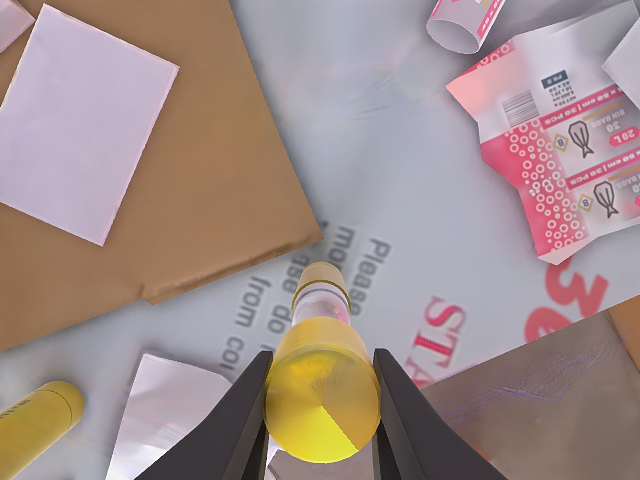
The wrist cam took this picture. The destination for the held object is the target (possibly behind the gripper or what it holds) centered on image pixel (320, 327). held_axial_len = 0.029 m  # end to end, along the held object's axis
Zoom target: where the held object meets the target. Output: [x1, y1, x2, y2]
[250, 260, 410, 420]
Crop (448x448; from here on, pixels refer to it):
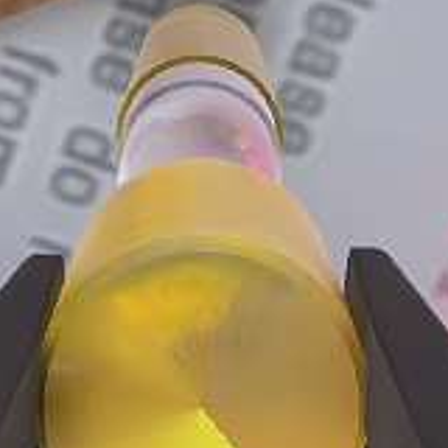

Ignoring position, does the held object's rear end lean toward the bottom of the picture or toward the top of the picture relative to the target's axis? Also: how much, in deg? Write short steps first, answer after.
Leading end at (200, 287)
20 mm back along its center line: (201, 363)
If it were straight, that would be at (199, 369)
The difference has a component of 5.7 px toward the top of the picture
At about 11.88 px/mm, that's 5.7 / 11.88 = 0.5 mm
Its rear end leans asin(0.5 / 20) = 1° that way, so its leading end points toward the bottom of the picture
So: up, 1 degree

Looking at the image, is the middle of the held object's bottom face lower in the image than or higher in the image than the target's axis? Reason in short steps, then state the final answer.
Leading end at (200, 287), target at (198, 189)
Gap along the axis ≈ 32.2 mm
Pushed straight on, it lands at (201, 201)
Its miss has a component of 11.9 px toward the bottom of the picture
Scale that way ≈ 7.94 px/mm
Offset = 11.9 / 7.94 = 1.5 mm
So: lower
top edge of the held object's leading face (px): (200, 157)
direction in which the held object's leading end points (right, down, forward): [0.00, -0.03, 1.00]
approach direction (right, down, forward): [0.01, -0.06, 1.00]
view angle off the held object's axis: 17 degrees
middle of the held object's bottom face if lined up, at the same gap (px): (196, 272)
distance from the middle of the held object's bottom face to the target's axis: 1.5 mm
